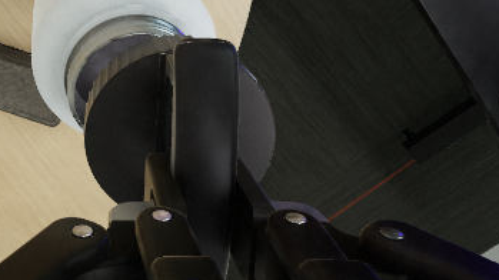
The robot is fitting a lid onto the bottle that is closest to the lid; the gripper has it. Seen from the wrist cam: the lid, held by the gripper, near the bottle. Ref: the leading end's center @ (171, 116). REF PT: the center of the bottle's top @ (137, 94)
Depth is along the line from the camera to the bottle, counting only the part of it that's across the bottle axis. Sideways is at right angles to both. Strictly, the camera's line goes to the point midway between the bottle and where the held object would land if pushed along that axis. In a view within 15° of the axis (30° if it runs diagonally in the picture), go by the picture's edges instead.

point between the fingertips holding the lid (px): (190, 181)
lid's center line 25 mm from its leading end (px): (181, 146)
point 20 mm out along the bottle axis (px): (146, 119)
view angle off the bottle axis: 30.4 degrees
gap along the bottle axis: 17 mm
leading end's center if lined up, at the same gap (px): (144, 115)

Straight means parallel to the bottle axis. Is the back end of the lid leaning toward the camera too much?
Yes

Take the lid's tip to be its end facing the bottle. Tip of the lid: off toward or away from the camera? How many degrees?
Away, 8.5°

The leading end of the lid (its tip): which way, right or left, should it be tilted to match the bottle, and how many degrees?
Left, 2.4°

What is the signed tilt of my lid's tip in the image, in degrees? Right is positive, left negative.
2.4°

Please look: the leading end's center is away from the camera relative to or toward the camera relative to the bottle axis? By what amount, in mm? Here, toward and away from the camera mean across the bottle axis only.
5 mm away

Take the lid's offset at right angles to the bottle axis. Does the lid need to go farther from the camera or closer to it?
Closer to the camera, by 5 mm.
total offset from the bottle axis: 11 mm
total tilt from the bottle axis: 8.8 degrees
